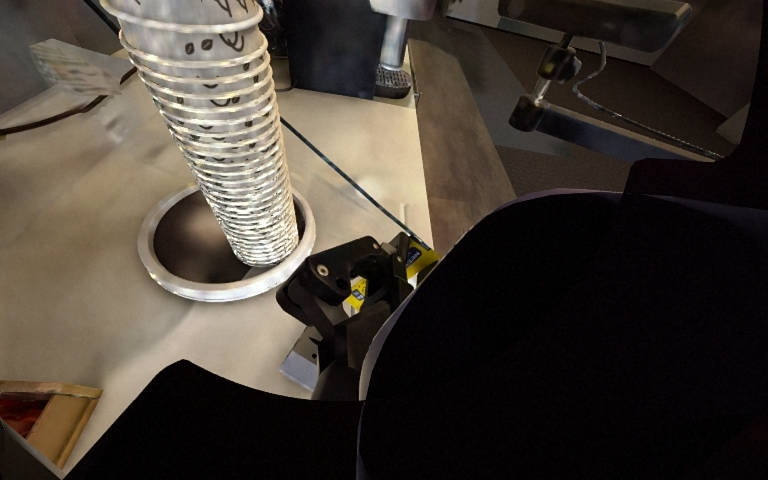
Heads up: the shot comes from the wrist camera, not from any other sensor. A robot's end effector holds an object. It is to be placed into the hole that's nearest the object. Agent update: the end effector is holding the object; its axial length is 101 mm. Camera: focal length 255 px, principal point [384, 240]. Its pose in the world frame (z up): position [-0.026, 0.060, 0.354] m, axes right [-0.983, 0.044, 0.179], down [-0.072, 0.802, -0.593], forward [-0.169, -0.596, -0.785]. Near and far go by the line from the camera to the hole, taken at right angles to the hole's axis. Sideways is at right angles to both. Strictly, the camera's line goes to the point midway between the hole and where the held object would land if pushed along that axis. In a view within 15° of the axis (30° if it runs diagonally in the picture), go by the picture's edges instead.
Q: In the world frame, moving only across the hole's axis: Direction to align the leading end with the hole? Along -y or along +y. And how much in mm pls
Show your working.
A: Move right ≈ 0.2 mm, along [-0.80, 0.57, -0.18]
Move to the far side ≈ -2.0 mm, along [-0.45, -0.77, -0.46]
y: 0.2 × 0.57 + -2.0 × -0.77 = 1.7 mm
Answer: 1.7 mm +y

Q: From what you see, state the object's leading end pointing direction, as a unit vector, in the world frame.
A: [0.51, 0.16, -0.84]

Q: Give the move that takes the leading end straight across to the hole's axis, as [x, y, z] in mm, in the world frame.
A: [0.7, 1.6, 0.9]

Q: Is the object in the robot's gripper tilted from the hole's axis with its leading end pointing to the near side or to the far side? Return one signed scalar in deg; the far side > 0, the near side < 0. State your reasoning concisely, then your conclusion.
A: Leading end at [351, 305]
50 mm back along its center line: [385, 278]
If it were straight, that would be at [379, 271]
The difference has a component of 1.0 px to the near side
At about 0.63 px/mm, that's 1.0 / 0.63 = 1.6 mm
Its back end leans asin(1.6 / 50) = 2° that way, so its leading end points to the far side
Answer: 2

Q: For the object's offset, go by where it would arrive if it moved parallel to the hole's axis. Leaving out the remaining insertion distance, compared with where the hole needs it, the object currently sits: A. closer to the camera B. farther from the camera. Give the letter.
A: B

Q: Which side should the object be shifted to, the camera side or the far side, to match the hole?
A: The camera side, 2.0 mm.

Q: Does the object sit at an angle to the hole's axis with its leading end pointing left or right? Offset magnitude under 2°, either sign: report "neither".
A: left

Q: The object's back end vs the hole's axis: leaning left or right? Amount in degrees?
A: 9° right

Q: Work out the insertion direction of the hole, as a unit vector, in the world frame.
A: [0.40, 0.28, -0.87]

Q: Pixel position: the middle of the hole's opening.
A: [320, 344]

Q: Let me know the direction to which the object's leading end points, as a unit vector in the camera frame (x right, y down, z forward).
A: [-0.65, 0.59, 0.48]

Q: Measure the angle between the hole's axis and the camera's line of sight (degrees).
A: 38

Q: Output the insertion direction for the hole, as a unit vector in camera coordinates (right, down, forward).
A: [-0.54, 0.71, 0.45]

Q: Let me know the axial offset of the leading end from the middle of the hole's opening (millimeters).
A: 67.8

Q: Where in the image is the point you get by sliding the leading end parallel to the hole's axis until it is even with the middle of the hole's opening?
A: [321, 343]
